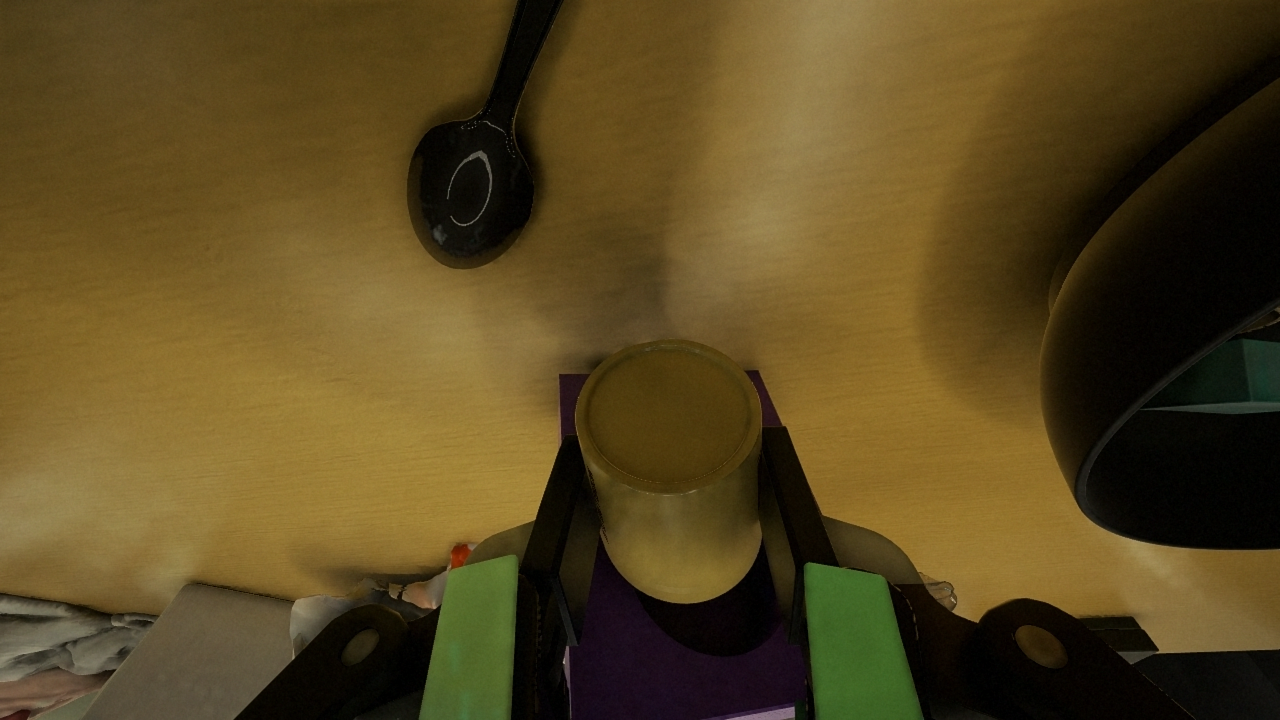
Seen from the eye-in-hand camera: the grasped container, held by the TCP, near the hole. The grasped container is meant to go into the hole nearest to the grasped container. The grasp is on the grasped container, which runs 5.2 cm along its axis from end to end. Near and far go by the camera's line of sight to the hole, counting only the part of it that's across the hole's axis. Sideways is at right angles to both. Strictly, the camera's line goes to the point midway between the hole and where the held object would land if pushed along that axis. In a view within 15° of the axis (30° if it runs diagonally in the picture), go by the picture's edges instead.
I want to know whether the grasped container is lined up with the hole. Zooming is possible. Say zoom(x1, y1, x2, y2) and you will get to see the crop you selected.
zoom(440, 340, 820, 720)
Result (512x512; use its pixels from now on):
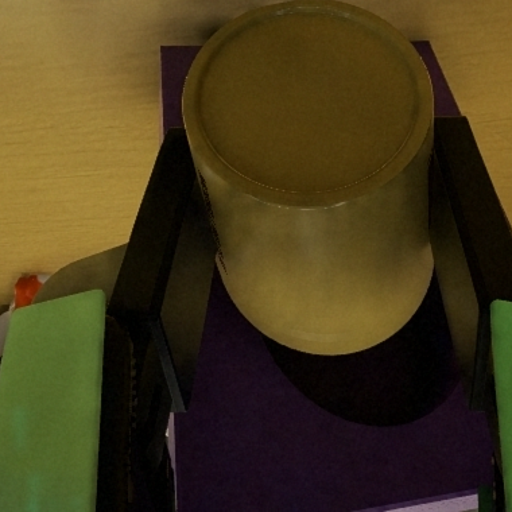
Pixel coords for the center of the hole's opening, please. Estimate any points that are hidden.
(361,291)
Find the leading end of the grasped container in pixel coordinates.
(322,232)
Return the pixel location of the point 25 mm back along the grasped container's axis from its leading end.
(314,172)
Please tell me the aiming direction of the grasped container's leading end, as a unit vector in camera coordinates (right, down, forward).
[0.12, 0.68, 0.73]
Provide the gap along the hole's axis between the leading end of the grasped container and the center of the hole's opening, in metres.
0.0121
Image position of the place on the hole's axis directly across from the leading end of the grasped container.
(376,268)
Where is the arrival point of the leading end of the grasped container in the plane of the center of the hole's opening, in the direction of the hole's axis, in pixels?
(311,257)
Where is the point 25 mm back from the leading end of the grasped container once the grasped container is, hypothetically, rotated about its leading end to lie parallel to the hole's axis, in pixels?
(349,170)
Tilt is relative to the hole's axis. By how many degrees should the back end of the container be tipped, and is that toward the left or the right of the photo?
12°, toward the right.
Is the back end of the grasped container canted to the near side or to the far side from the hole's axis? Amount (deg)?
9° to the near side
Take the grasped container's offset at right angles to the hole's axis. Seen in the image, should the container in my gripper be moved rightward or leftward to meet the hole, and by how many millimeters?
Rightward, 12.8 mm
